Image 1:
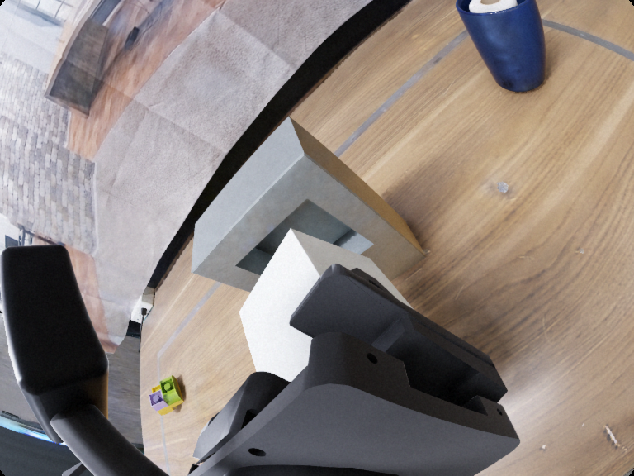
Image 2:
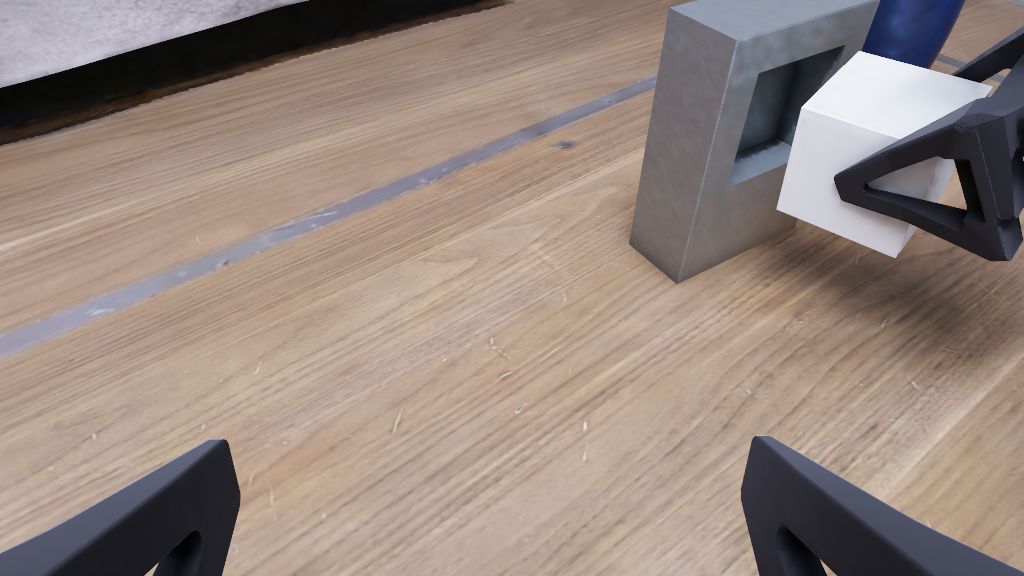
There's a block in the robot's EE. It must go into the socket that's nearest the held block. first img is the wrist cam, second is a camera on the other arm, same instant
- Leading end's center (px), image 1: (307, 285)
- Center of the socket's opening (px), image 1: (307, 254)
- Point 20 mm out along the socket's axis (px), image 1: (313, 278)
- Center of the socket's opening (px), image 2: (784, 118)
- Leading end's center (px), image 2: (816, 132)
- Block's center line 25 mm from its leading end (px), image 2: (862, 147)
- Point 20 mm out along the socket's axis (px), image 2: (813, 133)
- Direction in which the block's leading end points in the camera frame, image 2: [-0.74, -0.44, 0.51]
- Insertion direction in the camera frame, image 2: [-0.54, -0.58, 0.61]
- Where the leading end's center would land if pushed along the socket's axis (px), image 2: (782, 113)
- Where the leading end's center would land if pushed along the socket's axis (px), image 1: (299, 256)
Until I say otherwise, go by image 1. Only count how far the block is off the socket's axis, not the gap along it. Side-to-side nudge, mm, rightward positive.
5.2 mm
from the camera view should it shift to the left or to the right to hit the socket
to the right
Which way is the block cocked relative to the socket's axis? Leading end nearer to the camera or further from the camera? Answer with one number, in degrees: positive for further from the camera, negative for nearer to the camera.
+10
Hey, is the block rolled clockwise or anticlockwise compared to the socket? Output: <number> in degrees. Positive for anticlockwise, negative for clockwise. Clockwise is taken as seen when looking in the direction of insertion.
+8
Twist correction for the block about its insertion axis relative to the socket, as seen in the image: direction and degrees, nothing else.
clockwise 8°
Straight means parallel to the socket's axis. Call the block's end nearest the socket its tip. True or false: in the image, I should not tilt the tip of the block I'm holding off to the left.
True
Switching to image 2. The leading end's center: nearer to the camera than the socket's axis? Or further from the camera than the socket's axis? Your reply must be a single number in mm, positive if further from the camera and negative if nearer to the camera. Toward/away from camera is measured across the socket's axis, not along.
-5.1
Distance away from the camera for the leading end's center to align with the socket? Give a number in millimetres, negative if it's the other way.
+5.1
